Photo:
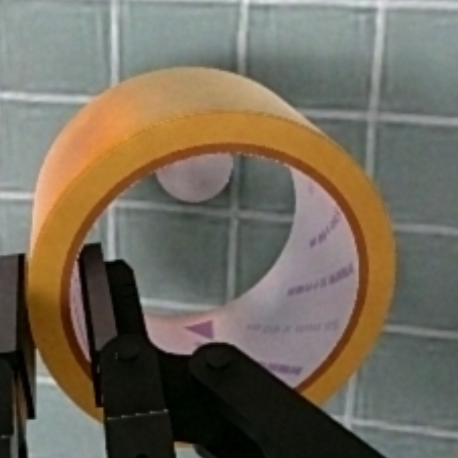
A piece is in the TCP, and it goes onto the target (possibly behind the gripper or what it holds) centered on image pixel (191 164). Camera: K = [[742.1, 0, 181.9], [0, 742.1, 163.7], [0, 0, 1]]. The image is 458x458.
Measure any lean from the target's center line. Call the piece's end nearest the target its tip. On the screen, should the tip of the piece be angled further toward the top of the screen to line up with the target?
No
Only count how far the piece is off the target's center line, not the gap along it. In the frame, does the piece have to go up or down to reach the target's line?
It has to go up in the frame.
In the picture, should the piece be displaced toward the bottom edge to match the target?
No
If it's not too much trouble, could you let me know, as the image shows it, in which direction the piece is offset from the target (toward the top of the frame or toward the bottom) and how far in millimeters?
Toward the bottom of the frame, 9.6 mm
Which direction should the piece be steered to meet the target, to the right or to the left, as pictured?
It should be steered to the left.
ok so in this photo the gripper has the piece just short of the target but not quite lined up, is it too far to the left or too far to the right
too far to the right
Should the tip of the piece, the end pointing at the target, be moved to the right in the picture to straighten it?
Yes
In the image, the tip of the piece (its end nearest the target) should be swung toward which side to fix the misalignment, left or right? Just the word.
right
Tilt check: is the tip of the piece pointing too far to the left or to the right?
left
